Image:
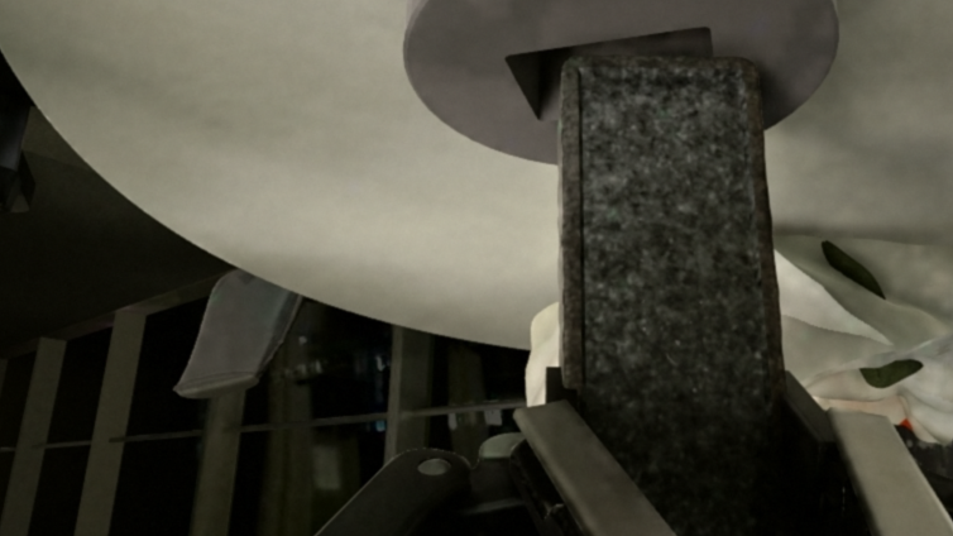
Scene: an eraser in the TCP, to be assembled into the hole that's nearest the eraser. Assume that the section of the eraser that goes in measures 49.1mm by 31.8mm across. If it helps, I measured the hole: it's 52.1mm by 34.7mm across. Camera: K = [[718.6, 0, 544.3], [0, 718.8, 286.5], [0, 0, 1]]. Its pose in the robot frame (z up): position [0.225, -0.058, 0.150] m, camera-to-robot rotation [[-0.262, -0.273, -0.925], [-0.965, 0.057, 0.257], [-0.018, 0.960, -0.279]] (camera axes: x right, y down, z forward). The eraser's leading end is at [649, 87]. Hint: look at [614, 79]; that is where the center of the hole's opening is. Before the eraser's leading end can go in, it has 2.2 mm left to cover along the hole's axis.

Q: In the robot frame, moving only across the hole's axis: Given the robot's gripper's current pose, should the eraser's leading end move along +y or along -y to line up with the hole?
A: +y

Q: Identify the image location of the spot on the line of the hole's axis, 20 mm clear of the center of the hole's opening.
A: [615, 146]

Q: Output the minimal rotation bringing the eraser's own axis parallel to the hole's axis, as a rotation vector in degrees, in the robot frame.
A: [-1, 0, 0]

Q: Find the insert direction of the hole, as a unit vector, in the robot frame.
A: [0.00, 0.00, -1.00]

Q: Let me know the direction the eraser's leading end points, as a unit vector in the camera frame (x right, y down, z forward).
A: [0.00, -0.96, 0.28]

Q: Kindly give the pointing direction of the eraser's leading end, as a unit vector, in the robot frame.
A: [0.01, 0.02, -1.00]

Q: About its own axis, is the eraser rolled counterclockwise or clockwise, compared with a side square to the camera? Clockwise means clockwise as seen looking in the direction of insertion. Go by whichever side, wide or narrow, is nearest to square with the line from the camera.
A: Clockwise

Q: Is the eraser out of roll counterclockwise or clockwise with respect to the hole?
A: Clockwise

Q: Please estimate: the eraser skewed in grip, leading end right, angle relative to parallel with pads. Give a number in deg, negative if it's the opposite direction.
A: 0

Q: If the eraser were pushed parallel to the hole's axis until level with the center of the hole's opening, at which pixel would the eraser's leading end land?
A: [649, 80]

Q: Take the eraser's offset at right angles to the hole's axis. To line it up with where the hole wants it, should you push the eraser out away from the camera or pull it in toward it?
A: Pull in

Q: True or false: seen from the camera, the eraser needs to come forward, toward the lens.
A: True

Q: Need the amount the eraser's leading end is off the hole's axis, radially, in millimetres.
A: 9.3
